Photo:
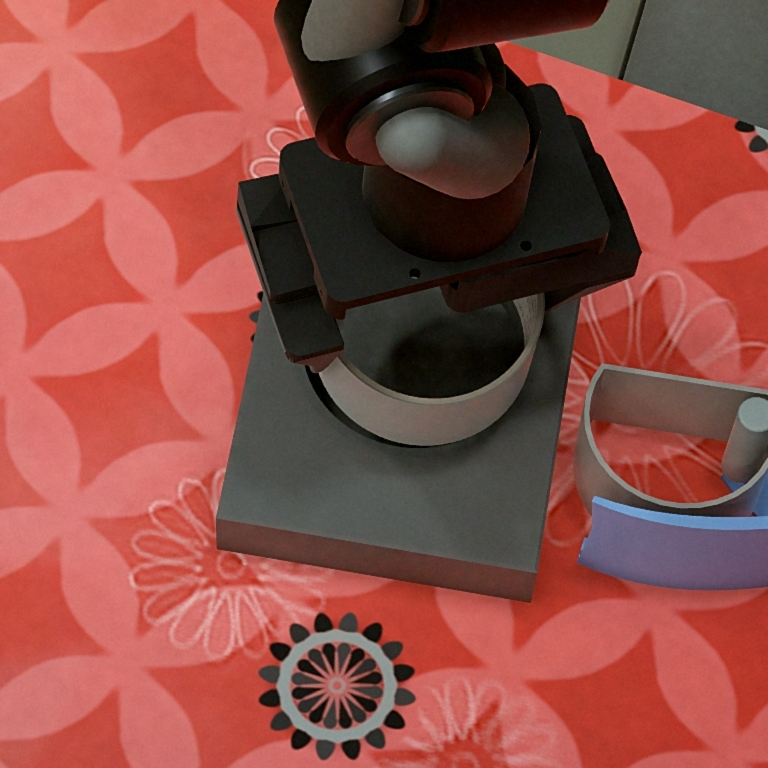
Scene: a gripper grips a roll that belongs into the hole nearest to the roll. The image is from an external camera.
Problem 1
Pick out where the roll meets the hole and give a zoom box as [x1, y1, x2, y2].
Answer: [240, 150, 650, 560]
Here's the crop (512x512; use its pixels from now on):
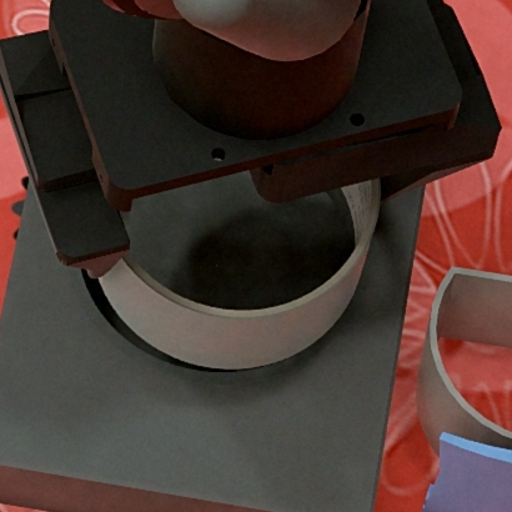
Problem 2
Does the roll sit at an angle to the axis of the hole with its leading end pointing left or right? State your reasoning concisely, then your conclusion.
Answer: Leading end at (228,239)
30 mm back along its center line: (235,203)
If it were straight, that would be at (232,193)
The difference has a component of 3.5 px right
At about 3.4 px/mm, that's 3.5 / 3.4 = 1.0 mm
Its top leans asin(1.0 / 30) = 2° that way, so its leading end points left
So: left
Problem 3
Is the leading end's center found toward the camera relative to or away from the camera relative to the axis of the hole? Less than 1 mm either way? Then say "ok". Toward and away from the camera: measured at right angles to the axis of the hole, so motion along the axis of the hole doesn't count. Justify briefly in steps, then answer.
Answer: Leading end at (228,239), hole at (218,244)
Gap along the axis ≈ 15.8 mm
Pushed straight in, it lands at (225,262)
Its miss has a component of 17.5 px toward the camera
Scale that way ≈ 2.92 px/mm
Offset = 17.5 / 2.92 = 6.0 mm
So: toward
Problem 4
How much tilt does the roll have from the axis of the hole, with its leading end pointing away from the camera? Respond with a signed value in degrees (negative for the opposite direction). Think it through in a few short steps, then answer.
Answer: If it were straight, the roll would be seen about 27° from end-on
It's seen about 21° from end-on
Its top leans 27 - 21 = 6° toward the camera, so its leading end points away from the camera
So: 6
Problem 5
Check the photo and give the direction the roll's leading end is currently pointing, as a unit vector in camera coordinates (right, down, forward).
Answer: [-0.06, 0.34, 0.94]
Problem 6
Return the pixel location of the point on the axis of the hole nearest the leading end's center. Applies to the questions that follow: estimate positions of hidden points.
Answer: (221,220)
